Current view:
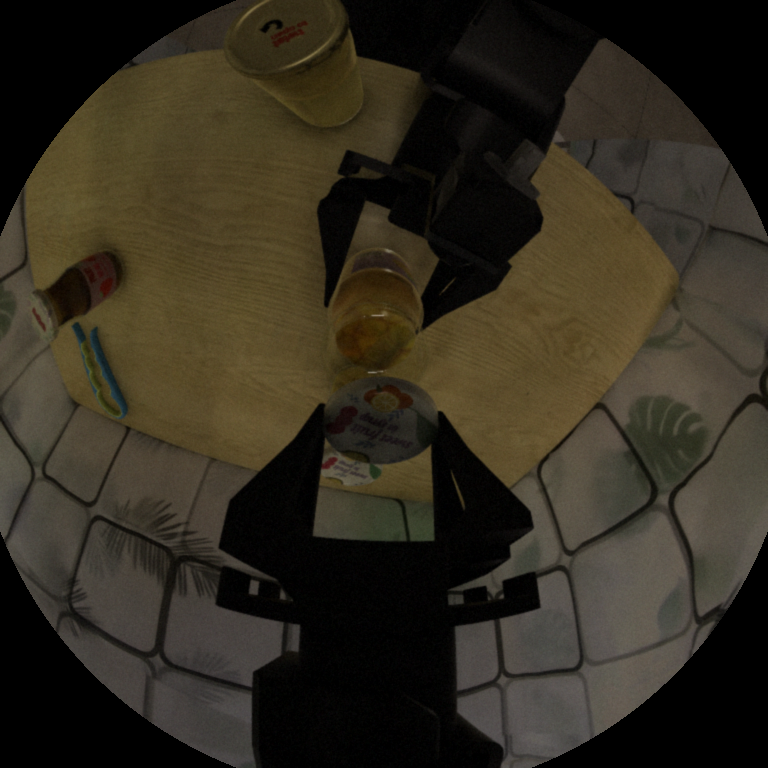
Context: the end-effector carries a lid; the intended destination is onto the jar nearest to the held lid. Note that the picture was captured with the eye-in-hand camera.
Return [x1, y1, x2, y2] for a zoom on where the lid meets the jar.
[260, 280, 510, 530]
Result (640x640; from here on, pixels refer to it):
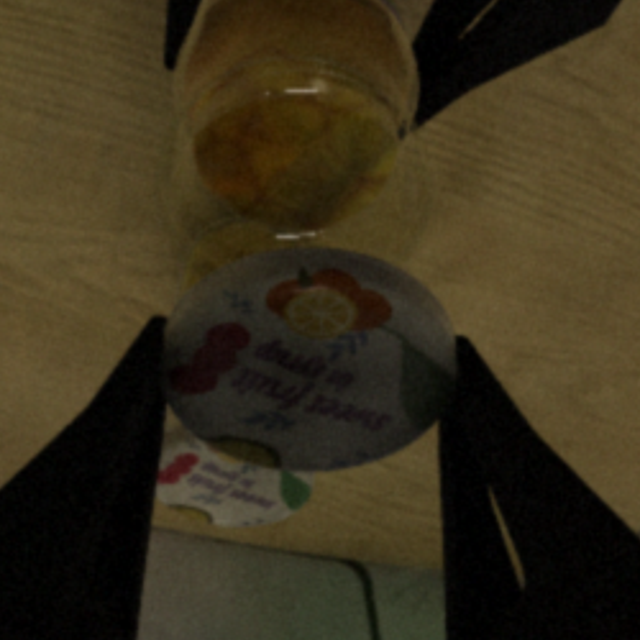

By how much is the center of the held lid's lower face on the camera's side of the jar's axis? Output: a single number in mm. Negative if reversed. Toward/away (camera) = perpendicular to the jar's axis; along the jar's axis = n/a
-26.9

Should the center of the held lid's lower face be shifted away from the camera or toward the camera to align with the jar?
toward

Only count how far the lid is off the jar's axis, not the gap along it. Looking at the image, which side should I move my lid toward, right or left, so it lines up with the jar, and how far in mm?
Left, 3.1 mm
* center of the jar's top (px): [293, 211]
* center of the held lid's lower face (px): [308, 360]
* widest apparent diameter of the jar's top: 278 px
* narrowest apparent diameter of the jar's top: 227 px
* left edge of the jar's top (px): [155, 211]
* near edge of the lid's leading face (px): [309, 244]
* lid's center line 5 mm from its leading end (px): [308, 378]
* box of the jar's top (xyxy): [154, 84, 432, 311]
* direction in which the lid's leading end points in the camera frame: [-0.01, -0.64, 0.77]
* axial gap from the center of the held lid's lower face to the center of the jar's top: 13.9 mm
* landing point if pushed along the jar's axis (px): [308, 313]
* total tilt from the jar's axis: 1°
